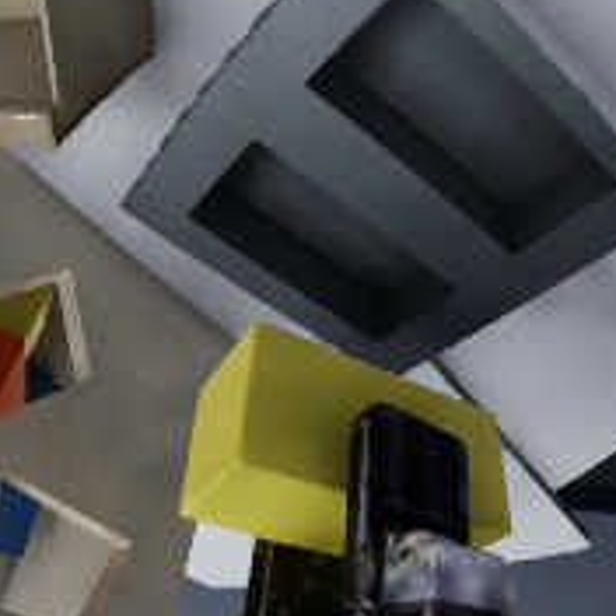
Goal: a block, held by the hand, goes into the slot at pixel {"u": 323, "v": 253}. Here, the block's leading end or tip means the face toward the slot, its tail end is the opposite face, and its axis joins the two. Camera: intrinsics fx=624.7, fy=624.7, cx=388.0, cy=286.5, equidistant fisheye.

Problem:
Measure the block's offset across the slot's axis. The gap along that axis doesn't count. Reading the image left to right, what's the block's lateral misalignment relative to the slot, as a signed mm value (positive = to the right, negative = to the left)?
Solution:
+12.8 mm
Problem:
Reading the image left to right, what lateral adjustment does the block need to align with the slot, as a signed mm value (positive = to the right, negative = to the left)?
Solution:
-12.8 mm
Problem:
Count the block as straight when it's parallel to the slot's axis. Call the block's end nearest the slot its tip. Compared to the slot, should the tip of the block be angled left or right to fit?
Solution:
Right.
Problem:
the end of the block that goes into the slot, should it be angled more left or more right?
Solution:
right
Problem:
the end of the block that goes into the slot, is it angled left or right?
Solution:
left
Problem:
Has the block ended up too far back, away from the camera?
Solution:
Yes
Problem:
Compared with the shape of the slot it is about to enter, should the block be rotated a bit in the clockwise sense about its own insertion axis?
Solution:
Yes
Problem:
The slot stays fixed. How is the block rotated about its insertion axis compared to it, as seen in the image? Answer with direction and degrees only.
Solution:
counterclockwise 7.0 degrees
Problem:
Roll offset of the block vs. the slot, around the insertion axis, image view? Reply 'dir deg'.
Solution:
ccw 7.0
